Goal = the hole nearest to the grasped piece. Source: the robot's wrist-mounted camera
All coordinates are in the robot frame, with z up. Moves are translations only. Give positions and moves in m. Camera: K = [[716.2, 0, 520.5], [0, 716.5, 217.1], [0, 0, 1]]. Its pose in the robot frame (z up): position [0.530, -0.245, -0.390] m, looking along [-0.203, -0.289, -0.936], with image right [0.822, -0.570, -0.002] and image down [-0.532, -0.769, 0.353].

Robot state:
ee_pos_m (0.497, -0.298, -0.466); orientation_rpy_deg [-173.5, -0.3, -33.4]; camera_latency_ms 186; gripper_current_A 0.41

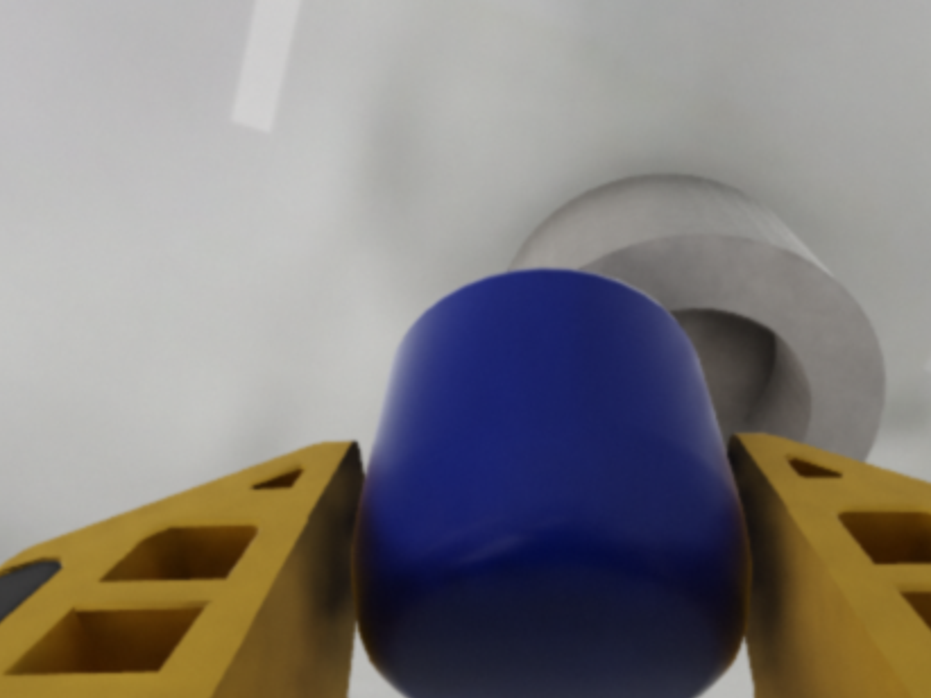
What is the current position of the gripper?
(0.497, -0.298, -0.466)

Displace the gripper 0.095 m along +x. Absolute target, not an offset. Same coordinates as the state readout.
(0.592, -0.298, -0.466)
